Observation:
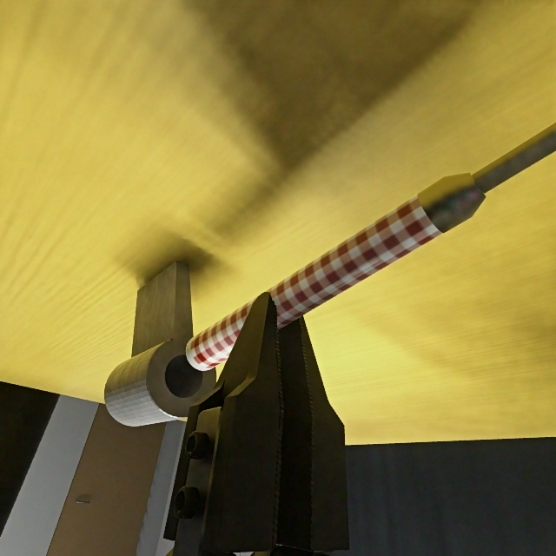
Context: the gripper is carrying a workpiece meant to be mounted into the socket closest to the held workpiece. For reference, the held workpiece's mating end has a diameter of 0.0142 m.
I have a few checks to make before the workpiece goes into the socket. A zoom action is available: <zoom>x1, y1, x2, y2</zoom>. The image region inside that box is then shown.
<zoom>150, 300, 270, 420</zoom>
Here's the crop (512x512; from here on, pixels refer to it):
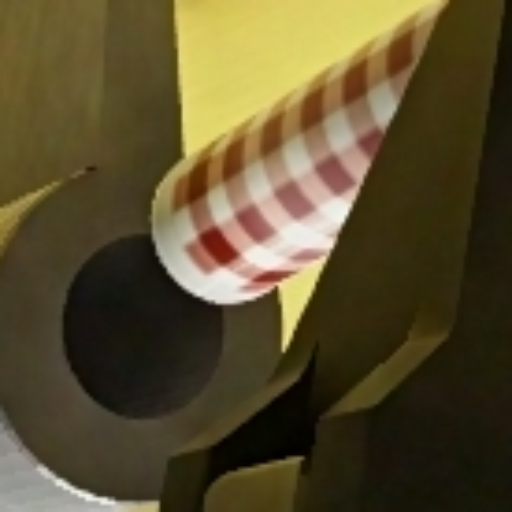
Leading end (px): x=211, y=234
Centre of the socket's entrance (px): x=146, y=324
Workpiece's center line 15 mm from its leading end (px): x=301, y=177
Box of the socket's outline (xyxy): [62, 234, 223, 419]
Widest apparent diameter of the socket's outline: 186 px
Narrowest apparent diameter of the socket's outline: 161 px
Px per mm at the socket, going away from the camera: 9.5
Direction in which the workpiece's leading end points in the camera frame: [-0.66, 0.46, 0.59]
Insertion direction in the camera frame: [-0.70, 0.35, 0.62]

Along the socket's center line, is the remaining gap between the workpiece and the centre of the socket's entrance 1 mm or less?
No
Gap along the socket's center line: 12 mm
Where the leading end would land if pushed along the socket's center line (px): x=142, y=259

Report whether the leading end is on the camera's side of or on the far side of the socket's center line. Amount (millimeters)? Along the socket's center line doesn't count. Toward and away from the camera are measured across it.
2 mm to the far side

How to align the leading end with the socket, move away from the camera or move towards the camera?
Towards

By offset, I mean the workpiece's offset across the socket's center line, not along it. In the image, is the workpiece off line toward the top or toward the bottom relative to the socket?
Toward the top

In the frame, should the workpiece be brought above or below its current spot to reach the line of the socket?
Below
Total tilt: 7°
